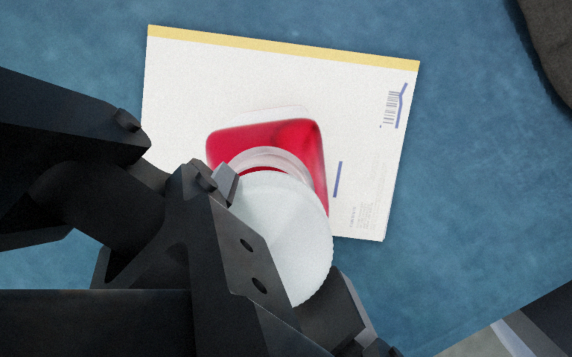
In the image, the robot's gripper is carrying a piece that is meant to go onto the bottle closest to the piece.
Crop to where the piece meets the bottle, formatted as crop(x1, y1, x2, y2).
crop(180, 90, 410, 320)
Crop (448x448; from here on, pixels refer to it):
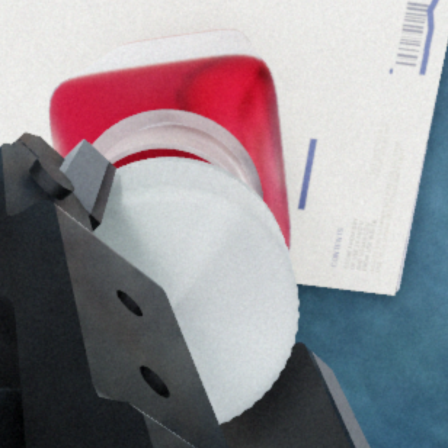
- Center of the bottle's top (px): (162, 233)
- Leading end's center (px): (169, 273)
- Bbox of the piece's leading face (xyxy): [50, 156, 287, 383]
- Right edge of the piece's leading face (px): (288, 289)
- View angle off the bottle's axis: 17°
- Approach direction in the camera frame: [0.00, -0.22, 0.97]
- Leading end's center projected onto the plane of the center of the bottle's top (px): (172, 248)

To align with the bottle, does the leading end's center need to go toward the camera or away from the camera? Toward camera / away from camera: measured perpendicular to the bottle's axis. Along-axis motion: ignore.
Toward

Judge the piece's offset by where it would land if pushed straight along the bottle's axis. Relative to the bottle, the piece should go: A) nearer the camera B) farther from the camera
A

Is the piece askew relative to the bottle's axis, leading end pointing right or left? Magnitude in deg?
0°
